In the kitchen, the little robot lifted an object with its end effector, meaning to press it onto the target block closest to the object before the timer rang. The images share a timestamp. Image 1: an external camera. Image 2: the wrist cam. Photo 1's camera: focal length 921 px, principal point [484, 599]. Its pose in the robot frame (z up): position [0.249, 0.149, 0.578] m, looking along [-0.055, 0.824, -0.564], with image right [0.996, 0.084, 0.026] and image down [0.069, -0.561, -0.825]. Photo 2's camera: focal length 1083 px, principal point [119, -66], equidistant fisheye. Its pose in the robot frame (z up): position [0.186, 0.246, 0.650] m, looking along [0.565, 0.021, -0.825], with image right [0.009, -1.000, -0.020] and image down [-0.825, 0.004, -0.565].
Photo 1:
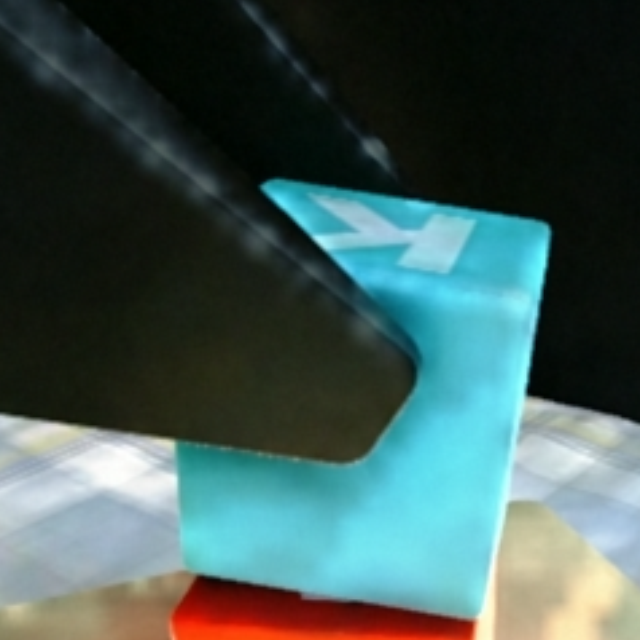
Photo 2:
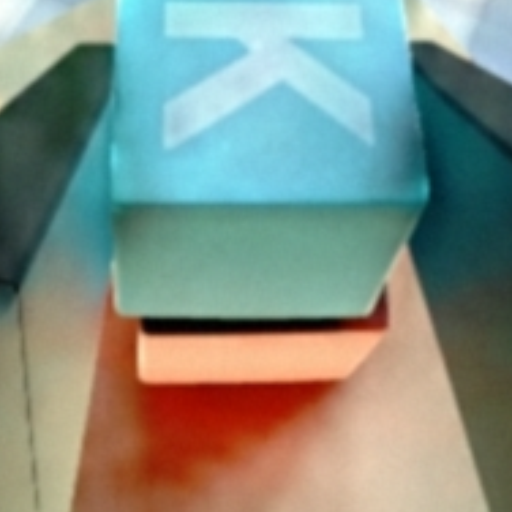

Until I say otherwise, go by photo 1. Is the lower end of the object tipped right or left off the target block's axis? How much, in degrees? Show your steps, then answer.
Lower end at [363, 524]
30 mm back along its center line: [381, 236]
If it were straight, that would be at [347, 232]
The difference has a component of 33.5 px right
At about 11.31 px/mm, that's 33.5 / 11.31 = 3.0 mm
Its back end leans asin(3.0 / 30) = 6° that way, so its lower end points left
So: Left, 6 degrees
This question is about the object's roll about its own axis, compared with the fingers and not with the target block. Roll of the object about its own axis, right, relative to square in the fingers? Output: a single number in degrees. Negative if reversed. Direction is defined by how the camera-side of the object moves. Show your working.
Across its lower end, its midline runs from [230, 502] to [497, 547]
Square in the fingers, that would run from [229, 504] to [497, 545]
So it's rolled about 2° left
So: -2
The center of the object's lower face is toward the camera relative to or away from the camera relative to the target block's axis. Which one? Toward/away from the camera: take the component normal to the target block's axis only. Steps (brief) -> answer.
Photo 1: lower end at [363, 524], target block at [350, 549]
Photo 2: lower end at [241, 205], target block at [263, 216]
Let g be the gap along the axis, d the offset away from photo 1's camera, and s the offset to the right in photo 1
s ≈ 1.6 mm
In photo 1 it looks 2.5 mm out along the axis: 0.86 g + 0.52 d = 2.5
In photo 2 it looks -2.9 mm across the axis (right is positive): -0.85 d - 0.52 s = -2.9
Solving: g = 1.4 mm, d = 2.4 mm
So: Away
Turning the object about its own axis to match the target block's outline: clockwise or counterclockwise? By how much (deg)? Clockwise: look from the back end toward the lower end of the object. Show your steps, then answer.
Across its lower end, its midline runs from [230, 502] to [497, 547]
Matched to the target block, that would run from [229, 504] to [497, 545]
So it's rolled about 1° clockwise
So: Counterclockwise, 1 degree
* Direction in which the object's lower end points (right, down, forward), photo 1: [-0.13, 0.81, 0.57]
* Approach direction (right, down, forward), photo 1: [-0.03, 0.83, 0.56]
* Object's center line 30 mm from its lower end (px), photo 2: [265, 68]
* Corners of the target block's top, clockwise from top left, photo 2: [139, 107], [372, 104], [394, 330], [138, 337]
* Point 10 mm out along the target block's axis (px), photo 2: [272, 187]
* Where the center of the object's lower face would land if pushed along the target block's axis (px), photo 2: [240, 209]
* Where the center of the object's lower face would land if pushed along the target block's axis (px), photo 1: [364, 536]
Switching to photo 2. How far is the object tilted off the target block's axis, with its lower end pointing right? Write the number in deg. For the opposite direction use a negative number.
1
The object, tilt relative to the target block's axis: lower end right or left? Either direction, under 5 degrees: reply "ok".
ok
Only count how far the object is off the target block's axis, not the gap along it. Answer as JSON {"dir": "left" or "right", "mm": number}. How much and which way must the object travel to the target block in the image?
{"dir": "right", "mm": 2.9}
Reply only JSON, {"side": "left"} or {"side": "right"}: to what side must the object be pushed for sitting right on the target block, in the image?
{"side": "right"}
